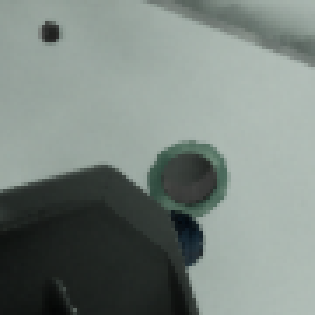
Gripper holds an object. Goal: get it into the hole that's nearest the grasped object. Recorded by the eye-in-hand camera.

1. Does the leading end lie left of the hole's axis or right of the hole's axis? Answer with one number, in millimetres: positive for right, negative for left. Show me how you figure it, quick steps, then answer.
Leading end at [177, 239], hole at [189, 178]
Gap along the axis ≈ 32.3 mm
Pushed straight in, it lands at [163, 166]
Its miss has a component of 22.4 px left
Scale that way ≈ 6.28 px/mm
Offset = 22.4 / 6.28 = 3.6 mm
So: -3.6
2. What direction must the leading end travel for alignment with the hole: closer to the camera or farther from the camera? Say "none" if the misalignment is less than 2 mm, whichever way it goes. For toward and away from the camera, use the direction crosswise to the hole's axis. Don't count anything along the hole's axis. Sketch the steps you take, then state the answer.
Leading end at [177, 239], hole at [189, 178]
Gap along the axis ≈ 32.3 mm
Pushed straight in, it lands at [163, 166]
Its miss has a component of 17.5 px closer to the camera
Scale that way ≈ 5.95 px/mm
Offset = 17.5 / 5.95 = 2.9 mm
So: farther
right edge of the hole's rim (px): [217, 172]
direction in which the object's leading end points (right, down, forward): [0.50, -0.02, 0.87]
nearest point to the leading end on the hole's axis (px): [207, 254]
